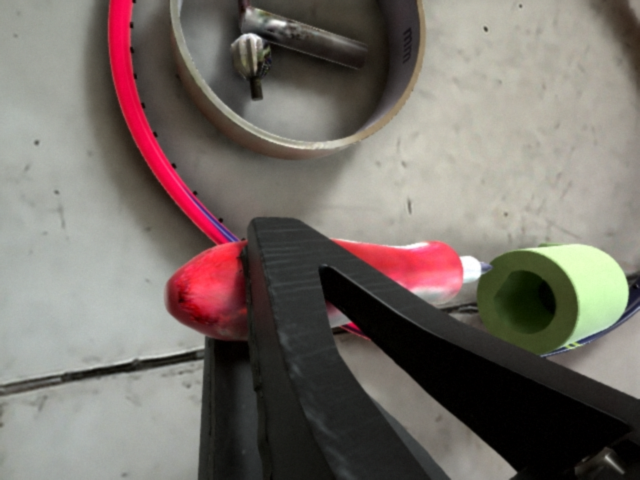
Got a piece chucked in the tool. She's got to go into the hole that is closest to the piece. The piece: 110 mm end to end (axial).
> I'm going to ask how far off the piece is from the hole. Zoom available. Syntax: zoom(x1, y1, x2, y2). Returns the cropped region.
zoom(350, 160, 580, 390)
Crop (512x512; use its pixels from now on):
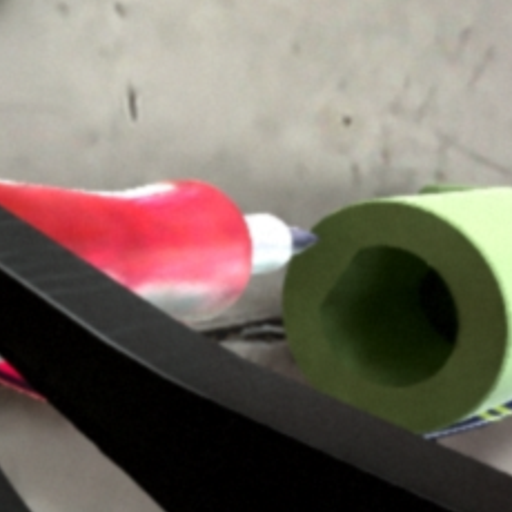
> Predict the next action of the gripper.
Move the piece 13.0 mm toward the bottom of the picture and 1.3 mm to the near side. Then push it straight in.
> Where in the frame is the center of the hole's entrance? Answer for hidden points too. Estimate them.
[385, 316]
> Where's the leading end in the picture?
[322, 238]
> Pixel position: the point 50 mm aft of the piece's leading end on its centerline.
[98, 258]
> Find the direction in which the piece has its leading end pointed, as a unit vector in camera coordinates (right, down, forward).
[0.76, -0.01, 0.65]
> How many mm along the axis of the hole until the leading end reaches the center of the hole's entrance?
10.1 mm
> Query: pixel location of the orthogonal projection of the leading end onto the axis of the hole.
[351, 324]
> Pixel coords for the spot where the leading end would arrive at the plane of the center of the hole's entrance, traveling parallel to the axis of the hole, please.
[356, 233]
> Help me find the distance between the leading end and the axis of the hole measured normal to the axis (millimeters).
13.0 mm
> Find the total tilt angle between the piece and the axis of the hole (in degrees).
1°
